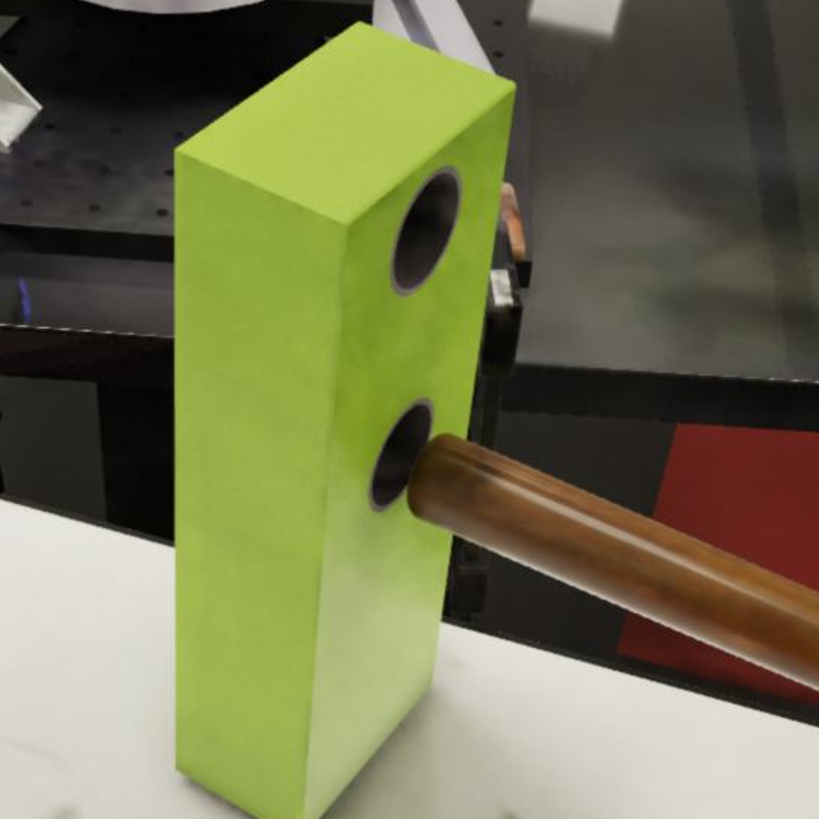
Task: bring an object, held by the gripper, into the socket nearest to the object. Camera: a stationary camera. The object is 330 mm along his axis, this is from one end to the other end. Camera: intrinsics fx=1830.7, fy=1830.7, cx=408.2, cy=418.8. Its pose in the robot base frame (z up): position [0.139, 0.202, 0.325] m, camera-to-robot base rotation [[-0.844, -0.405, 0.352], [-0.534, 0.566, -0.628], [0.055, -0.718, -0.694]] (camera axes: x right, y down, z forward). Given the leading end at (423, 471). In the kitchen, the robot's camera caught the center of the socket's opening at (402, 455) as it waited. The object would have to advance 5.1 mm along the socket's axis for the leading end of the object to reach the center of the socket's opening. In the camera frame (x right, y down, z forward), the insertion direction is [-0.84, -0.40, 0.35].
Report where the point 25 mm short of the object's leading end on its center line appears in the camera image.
(544, 524)
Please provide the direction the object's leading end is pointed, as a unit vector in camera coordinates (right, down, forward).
[-0.84, -0.36, 0.40]
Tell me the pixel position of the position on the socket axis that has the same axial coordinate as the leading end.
(425, 467)
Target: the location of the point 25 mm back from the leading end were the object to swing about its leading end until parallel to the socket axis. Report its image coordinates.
(544, 530)
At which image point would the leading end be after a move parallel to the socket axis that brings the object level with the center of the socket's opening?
(399, 459)
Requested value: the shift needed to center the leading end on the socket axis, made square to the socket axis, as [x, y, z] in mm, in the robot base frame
[0.0, -0.8, 0.3]
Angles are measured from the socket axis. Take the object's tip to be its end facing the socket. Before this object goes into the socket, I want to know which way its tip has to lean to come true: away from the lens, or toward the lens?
Toward the lens
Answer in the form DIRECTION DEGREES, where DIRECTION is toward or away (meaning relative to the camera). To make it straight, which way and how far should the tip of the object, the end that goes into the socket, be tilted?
toward 3
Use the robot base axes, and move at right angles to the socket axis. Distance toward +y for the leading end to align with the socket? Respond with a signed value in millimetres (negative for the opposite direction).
-0.8
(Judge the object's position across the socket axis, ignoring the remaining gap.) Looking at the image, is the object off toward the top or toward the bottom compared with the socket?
It's off toward the bottom of the image.
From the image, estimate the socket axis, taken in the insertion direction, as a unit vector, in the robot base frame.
[1.00, 0.00, 0.00]
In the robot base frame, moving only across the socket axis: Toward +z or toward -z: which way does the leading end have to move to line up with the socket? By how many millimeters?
0.3 mm +z
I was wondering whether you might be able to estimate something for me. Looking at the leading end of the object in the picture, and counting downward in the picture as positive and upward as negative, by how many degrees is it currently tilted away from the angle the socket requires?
+2°
